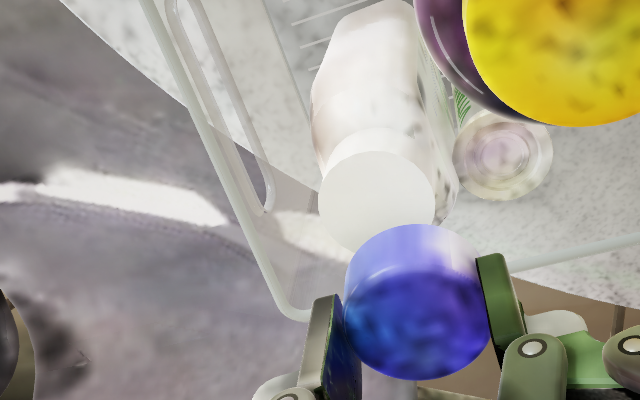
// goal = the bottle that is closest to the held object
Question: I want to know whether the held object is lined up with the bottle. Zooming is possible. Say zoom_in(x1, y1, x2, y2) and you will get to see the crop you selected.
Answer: zoom_in(260, 60, 600, 400)
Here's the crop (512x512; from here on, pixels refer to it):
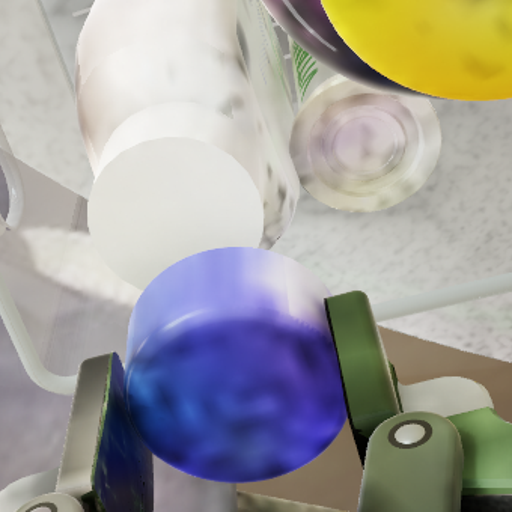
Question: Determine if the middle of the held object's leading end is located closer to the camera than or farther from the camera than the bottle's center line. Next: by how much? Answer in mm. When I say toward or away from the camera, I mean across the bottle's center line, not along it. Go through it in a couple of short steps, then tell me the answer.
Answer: Leading end at (234, 337), bottle at (175, 220)
Gap along the axis ≈ 29.4 mm
Pushed straight on, it lands at (232, 254)
Its miss has a component of 32.0 px farther from the camera
Scale that way ≈ 4.37 px/mm
Offset = 32.0 / 4.37 = 7.3 mm
So: Farther, 7.3 mm
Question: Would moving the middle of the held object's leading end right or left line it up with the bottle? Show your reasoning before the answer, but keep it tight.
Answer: Leading end at (234, 337), bottle at (175, 220)
Gap along the axis ≈ 29.4 mm
Pushed straight on, it lands at (232, 254)
Its miss has a component of 57.7 px right
Scale that way ≈ 5.04 px/mm
Offset = 57.7 / 5.04 = 11.4 mm
So: Left
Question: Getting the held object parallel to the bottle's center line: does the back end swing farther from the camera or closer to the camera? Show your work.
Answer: If it were straight, the held object would be seen about 34° from end-on
It's seen about 40° from end-on
Its back end leans 40 - 34 = 6° farther from the camera, so its leading end points closer to the camera
So: Closer
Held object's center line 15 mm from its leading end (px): (238, 394)
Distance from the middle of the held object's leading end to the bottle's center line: 13.6 mm
